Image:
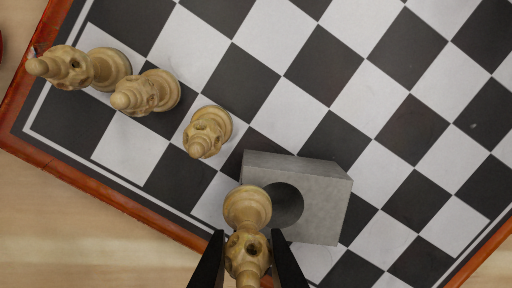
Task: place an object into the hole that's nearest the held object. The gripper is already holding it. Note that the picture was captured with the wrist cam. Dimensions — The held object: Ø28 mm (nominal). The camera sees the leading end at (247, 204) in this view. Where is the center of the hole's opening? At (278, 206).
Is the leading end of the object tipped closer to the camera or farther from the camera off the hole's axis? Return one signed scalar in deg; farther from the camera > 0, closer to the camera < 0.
-5
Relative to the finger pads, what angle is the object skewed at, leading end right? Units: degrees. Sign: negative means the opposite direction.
0
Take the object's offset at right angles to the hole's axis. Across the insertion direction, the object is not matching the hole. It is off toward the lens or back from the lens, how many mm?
Toward the lens, 6 mm.
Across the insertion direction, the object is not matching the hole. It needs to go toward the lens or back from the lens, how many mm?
Back from the lens, 6 mm.
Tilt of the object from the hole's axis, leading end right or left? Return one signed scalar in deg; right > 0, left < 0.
1
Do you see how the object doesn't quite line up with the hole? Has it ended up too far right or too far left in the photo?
It's ended up too far left.
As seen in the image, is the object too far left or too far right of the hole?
Too far left
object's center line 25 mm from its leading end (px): (247, 231)
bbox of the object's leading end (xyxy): [224, 183, 270, 224]
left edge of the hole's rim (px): (253, 209)
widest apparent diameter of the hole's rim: 51 px
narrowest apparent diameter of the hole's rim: 46 px
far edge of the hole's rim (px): (281, 228)
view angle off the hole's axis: 28°
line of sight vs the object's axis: 31°
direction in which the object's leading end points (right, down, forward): [-0.02, -0.33, 0.95]
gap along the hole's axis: 4 mm
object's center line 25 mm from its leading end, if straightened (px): (247, 227)
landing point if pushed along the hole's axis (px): (247, 201)
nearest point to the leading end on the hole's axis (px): (279, 209)
